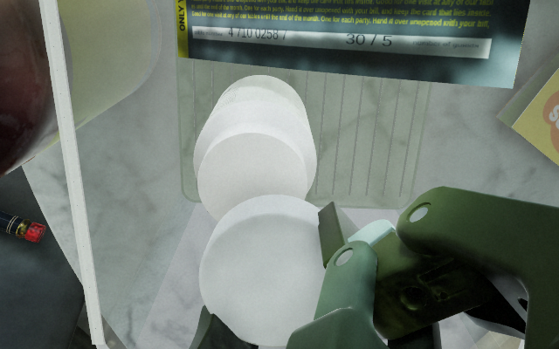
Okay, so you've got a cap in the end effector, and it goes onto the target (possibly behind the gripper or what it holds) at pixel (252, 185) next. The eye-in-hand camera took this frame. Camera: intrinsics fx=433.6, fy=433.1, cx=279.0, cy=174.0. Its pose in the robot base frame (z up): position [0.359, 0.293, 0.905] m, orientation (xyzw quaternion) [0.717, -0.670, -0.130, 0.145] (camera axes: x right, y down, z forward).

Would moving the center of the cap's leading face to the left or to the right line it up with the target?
Left
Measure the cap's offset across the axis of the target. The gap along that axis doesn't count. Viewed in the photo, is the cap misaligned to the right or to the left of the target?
Right
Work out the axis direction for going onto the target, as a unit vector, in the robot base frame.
[0.00, 0.00, -1.00]
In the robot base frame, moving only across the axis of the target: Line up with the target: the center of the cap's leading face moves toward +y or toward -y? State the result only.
+y
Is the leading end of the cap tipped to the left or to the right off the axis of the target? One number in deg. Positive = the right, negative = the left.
2
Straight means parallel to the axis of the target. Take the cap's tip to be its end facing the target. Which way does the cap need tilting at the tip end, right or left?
Left
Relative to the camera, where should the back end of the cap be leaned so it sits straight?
Away from the camera
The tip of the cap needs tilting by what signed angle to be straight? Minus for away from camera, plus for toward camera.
+6°
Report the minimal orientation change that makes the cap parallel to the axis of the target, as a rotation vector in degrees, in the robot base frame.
[3, -6, 0]
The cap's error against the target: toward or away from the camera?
Away
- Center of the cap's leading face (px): [276, 259]
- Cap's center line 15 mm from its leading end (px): [274, 282]
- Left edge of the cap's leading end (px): [207, 255]
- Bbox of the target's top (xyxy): [197, 133, 307, 233]
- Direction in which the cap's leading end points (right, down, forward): [0.03, -0.27, 0.96]
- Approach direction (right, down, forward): [-0.01, -0.38, 0.92]
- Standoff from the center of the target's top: 21 mm
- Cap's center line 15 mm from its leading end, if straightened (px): [276, 287]
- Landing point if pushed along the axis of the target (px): [276, 228]
